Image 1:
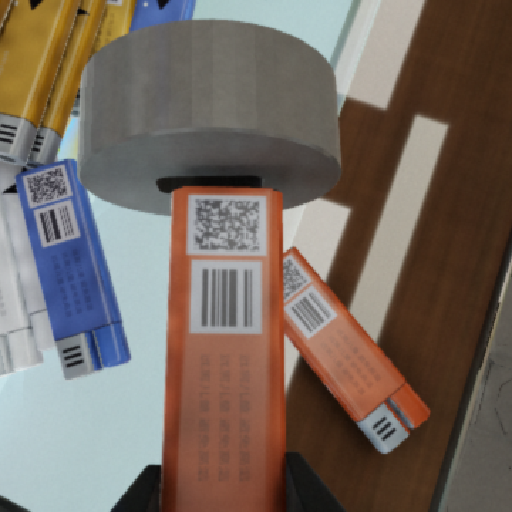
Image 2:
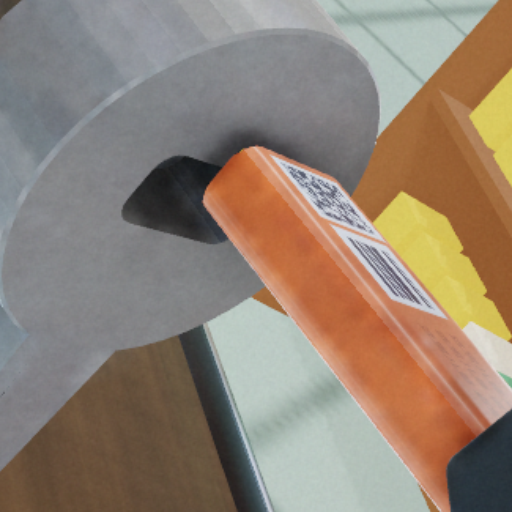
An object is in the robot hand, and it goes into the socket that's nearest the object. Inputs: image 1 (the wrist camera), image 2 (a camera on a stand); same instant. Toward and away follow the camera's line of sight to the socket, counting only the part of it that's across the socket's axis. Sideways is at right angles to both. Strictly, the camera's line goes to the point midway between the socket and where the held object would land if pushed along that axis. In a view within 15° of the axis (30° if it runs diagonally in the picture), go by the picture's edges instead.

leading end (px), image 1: (226, 195)
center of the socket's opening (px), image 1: (210, 185)
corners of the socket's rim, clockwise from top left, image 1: (153, 177), (264, 175), (261, 192), (161, 194)
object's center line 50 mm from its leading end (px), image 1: (224, 423)
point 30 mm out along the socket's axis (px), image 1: (211, 306)
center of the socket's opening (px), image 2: (197, 201)
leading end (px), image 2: (269, 190)
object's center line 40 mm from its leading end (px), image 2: (425, 382)
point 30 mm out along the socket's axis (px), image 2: (303, 349)
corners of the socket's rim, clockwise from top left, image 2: (168, 150), (279, 185), (224, 248), (111, 218)
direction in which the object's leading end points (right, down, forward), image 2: [-0.52, -0.64, 0.57]
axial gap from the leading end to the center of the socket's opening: 5.4 mm
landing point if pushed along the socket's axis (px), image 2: (251, 165)
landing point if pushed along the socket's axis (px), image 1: (226, 173)
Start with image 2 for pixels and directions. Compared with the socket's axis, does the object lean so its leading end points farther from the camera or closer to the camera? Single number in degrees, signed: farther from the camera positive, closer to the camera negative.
2
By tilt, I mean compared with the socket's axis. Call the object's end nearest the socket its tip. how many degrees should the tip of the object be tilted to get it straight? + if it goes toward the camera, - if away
+2°
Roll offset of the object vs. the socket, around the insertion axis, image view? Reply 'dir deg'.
cw 3
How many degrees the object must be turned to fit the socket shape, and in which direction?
3° counterclockwise
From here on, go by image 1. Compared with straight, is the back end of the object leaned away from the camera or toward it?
Toward the camera
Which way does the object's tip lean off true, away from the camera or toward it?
Away
